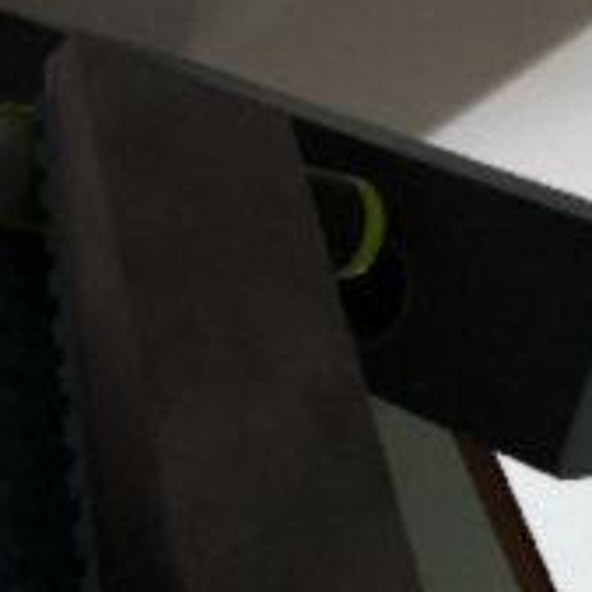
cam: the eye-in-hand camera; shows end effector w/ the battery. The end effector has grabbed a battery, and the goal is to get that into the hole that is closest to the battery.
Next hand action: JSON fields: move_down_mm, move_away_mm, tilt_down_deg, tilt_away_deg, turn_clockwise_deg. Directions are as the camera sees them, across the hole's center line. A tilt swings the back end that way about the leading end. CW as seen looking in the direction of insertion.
{"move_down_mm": 6.0, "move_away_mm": 0.0, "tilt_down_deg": 1, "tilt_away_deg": -12, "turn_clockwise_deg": 0}
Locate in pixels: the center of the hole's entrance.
(359, 288)
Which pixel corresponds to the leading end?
(350, 228)
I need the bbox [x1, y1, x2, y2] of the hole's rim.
[314, 236, 405, 342]
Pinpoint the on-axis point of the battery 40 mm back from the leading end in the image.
(27, 168)
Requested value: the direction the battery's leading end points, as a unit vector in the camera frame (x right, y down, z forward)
[0.69, 0.13, 0.72]
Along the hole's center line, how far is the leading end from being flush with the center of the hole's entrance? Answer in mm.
3.3 mm
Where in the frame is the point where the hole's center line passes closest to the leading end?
(342, 287)
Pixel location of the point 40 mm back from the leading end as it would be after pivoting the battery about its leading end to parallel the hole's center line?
(93, 187)
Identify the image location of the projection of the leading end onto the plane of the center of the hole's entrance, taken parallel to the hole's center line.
(367, 231)
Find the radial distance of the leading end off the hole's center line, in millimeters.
6.0 mm
